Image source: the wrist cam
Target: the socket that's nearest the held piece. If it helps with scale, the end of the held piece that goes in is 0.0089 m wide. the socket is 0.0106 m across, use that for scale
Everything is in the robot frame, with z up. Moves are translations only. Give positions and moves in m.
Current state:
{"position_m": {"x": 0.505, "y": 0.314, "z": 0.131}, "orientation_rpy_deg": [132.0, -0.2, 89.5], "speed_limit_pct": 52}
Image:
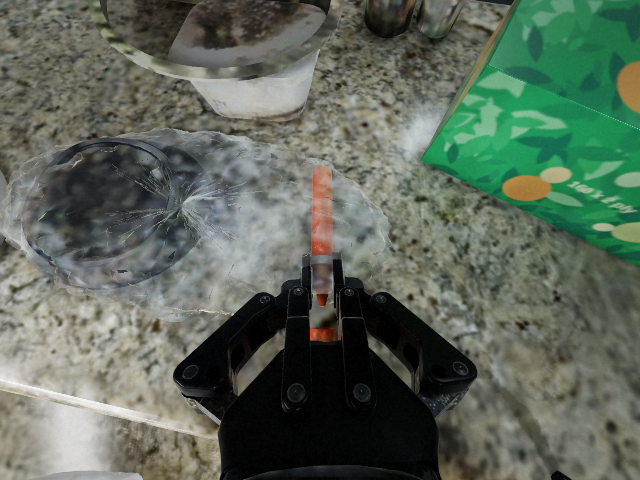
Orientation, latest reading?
[132.0, -0.2, 89.5]

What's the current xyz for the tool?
{"x": 0.505, "y": 0.314, "z": 0.131}
